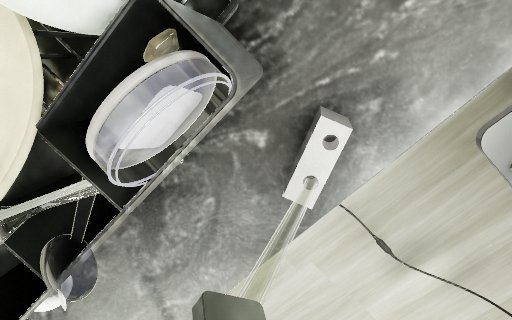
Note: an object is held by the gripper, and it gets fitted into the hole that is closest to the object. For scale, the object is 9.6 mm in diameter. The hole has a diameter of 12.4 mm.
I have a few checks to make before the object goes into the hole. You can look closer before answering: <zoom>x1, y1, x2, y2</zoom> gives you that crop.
<zoom>260, 140, 360, 240</zoom>
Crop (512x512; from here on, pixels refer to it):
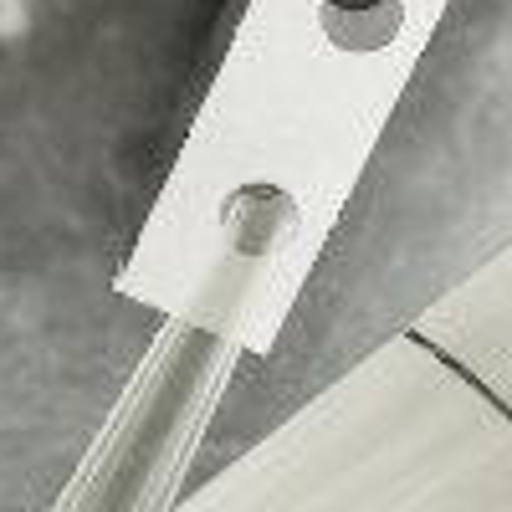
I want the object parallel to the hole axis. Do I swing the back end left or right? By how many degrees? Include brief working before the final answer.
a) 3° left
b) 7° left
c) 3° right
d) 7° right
Leading end at x=264, y=221
50 mm back along its center line: x=206, y=330
If it were straight, that would be at x=258, y=362
The difference has a component of 52.8 px left
At about 8.17 px/mm, that's 52.8 / 8.17 = 6.5 mm
Its back end leans asin(6.5 / 50) = 7° that way, so its leading end points right
Final answer: d
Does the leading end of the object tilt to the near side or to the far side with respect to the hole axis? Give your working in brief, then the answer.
Leading end at x=264, y=221
50 mm back along its center line: x=206, y=330
If it were straight, that would be at x=258, y=362
The difference has a component of 26.1 px to the near side
At about 7.43 px/mm, that's 26.1 / 7.43 = 3.5 mm
Its back end leans asin(3.5 / 50) = 4° that way, so its leading end points to the far side
Final answer: Far side
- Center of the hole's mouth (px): x=258, y=219
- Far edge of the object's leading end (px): x=262, y=252
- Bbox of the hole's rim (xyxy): [218, 181, 299, 257]
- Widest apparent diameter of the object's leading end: 65 px
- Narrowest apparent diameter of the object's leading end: 61 px
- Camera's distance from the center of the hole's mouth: 28.1 cm
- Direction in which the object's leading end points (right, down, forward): [0.29, -0.21, 0.93]
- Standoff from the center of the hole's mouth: 5.6 mm
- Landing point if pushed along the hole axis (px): x=264, y=209
